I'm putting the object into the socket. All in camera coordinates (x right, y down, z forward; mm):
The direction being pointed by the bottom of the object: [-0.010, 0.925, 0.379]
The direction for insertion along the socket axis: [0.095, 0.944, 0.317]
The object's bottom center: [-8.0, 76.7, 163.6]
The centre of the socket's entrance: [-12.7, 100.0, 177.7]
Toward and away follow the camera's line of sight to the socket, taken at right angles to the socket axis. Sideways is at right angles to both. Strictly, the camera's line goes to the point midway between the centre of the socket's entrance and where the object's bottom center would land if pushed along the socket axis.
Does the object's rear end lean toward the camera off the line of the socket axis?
Yes
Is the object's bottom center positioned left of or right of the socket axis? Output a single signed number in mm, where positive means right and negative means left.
6
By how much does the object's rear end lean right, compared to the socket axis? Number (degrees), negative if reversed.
5.3
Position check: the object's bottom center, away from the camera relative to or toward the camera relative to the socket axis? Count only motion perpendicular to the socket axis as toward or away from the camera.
Toward
